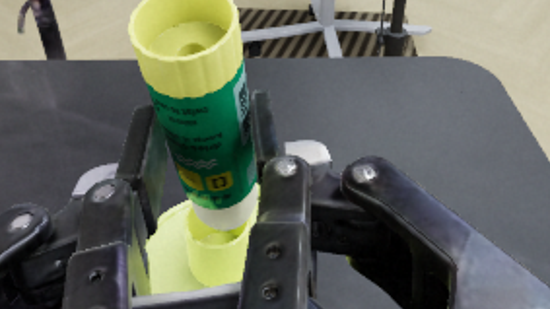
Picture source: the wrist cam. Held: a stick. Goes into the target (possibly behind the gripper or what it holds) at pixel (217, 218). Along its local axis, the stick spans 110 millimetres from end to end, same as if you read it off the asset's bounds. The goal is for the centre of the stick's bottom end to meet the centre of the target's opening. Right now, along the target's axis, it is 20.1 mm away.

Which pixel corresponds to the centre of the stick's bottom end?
[226, 201]

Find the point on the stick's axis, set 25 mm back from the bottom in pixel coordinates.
[219, 172]

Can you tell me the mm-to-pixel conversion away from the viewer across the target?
1.8

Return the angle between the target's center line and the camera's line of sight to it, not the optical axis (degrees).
39

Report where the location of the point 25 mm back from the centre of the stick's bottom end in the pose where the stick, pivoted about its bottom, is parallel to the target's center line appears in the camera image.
[222, 158]

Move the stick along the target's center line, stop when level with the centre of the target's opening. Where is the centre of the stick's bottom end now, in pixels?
[228, 233]

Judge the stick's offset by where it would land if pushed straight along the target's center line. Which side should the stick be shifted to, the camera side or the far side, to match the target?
The far side, 8.4 mm.

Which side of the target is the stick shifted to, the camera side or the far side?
The camera side, 8.4 mm.

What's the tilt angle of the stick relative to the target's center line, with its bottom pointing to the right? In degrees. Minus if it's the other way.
4

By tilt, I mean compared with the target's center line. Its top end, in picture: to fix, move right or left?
right

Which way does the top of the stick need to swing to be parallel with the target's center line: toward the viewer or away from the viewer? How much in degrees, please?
14° away

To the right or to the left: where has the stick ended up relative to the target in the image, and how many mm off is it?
To the right, 4.2 mm

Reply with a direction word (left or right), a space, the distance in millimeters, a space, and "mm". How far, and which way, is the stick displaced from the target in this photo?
right 4.2 mm
